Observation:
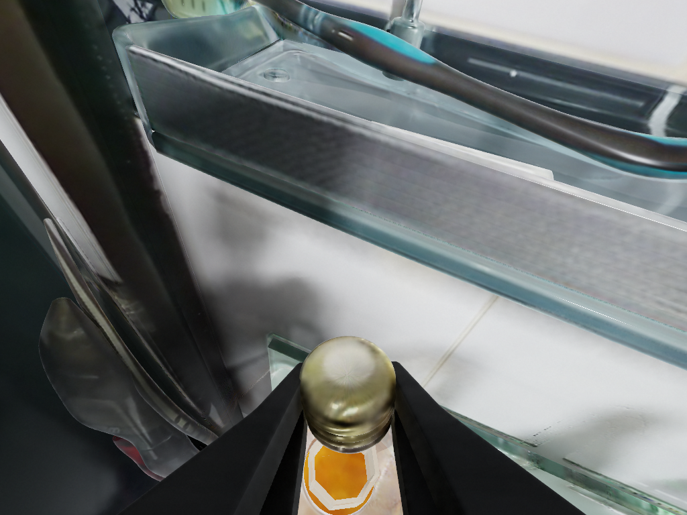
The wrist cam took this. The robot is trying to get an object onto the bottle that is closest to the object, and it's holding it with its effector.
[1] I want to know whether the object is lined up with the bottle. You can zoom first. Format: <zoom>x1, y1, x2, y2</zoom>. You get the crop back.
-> <zoom>190, 225, 480, 515</zoom>
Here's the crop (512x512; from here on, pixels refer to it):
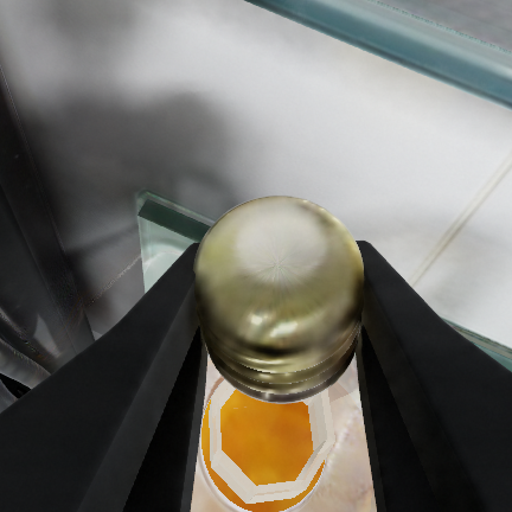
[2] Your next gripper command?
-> Tilt the object's rear end 8 deg to the right and 5 deg toward the bottom of the picture, pivoting on its bottom. Shift the object 13.7 mm toward the bottom of the picture. Then guide it straight on.
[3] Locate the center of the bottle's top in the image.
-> (273, 417)
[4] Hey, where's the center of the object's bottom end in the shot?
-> (281, 315)
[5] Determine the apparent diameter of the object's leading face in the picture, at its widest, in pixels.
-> 160 px
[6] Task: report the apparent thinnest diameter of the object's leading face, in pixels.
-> 157 px
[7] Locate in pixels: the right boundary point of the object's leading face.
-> (360, 314)
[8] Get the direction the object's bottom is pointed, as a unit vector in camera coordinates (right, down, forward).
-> [0.01, 0.73, 0.69]
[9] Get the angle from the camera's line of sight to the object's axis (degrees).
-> 23 deg
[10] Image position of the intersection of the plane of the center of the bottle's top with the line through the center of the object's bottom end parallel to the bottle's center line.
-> (273, 336)
